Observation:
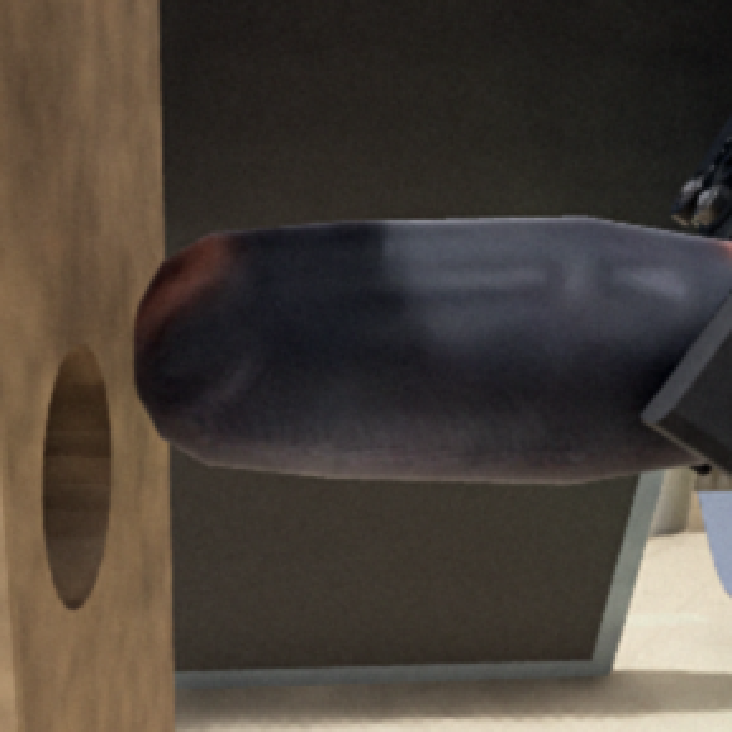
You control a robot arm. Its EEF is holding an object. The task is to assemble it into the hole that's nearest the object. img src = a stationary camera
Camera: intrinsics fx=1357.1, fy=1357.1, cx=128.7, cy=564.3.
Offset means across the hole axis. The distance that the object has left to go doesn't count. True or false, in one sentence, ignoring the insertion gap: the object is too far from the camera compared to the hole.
True, it is too far from the camera.

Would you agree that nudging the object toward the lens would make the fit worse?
No

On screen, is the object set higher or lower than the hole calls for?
higher

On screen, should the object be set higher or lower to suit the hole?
lower

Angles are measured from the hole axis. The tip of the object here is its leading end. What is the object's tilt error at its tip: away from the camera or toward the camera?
The tip is off by 7° toward the camera.
